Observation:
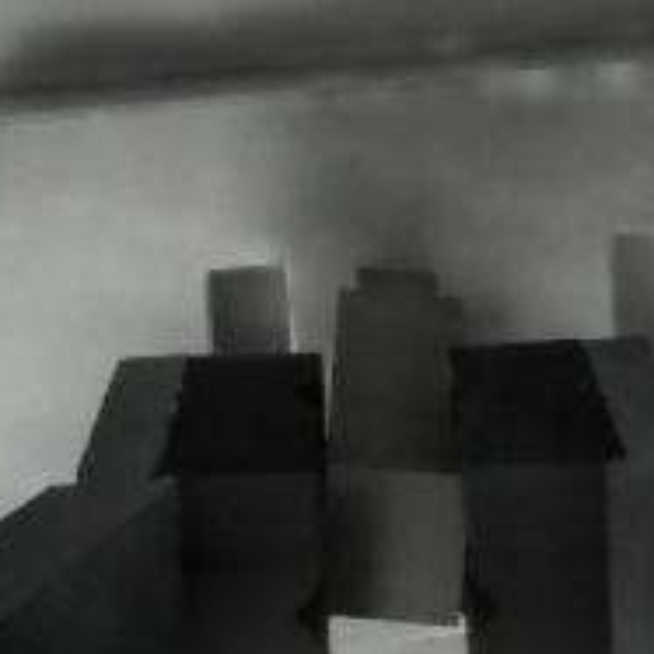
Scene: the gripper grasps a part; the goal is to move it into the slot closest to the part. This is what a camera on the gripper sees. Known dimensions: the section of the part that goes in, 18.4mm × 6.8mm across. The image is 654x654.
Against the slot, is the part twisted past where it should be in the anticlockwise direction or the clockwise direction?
clockwise

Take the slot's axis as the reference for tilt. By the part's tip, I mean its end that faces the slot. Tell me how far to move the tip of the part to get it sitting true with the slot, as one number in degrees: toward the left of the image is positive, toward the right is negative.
7°

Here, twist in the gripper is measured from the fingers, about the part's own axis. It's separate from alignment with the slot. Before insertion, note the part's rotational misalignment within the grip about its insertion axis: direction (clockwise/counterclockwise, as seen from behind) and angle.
Clockwise, 7°

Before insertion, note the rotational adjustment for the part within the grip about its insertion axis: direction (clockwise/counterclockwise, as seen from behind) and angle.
Counterclockwise, 7°

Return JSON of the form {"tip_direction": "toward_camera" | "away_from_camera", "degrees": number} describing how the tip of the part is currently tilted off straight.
{"tip_direction": "away_from_camera", "degrees": 2}

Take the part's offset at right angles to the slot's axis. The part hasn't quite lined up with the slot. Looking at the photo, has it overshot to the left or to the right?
It has overshot to the right.
